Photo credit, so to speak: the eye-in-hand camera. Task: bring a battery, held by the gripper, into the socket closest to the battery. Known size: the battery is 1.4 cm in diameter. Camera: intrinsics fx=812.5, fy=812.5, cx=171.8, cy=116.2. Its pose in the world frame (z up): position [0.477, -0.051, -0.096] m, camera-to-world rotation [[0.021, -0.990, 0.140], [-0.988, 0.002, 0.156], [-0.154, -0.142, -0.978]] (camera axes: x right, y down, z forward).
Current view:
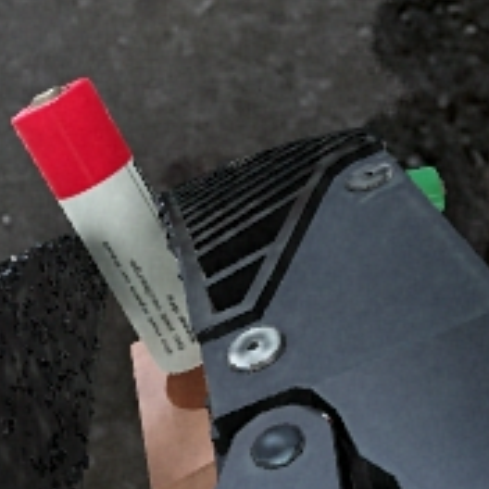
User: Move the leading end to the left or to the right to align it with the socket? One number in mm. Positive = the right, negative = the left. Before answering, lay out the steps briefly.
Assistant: Leading end at (194, 347), socket at (216, 366)
Gap along the axis ≈ 4.3 mm
Pushed straight in, it lands at (205, 366)
Its miss has a component of 9.4 px to the left
Scale that way ≈ 5.88 px/mm
Offset = 9.4 / 5.88 = 1.6 mm
Final answer: 1.6
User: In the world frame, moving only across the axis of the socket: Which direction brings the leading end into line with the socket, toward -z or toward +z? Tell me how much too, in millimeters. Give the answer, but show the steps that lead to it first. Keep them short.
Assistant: Move to the right ≈ 1.6 mm, along [0.52, -0.83, -0.17]
Move away from the viewer ≈ -1.7 mm, along [0.32, 0.38, -0.87]
z: 1.6 × -0.17 + -1.7 × -0.87 = 1.2 mm
Final answer: 1.2 mm +z
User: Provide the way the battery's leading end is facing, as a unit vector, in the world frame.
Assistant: [-0.82, -0.44, -0.37]
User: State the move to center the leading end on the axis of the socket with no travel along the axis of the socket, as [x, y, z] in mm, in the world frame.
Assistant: [0.3, -2.0, 1.2]
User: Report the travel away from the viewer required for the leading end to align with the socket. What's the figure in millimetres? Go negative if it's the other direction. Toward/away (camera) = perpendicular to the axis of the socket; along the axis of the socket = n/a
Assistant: -1.7
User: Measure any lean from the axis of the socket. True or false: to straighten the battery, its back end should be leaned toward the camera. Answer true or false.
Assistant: true
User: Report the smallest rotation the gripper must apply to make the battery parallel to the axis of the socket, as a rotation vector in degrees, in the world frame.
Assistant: [3, -5, -1]
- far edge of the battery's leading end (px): (186, 332)
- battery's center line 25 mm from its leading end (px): (123, 224)
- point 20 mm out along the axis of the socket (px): (163, 273)
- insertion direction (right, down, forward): [0.45, 0.85, 0.28]
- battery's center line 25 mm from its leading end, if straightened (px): (126, 228)
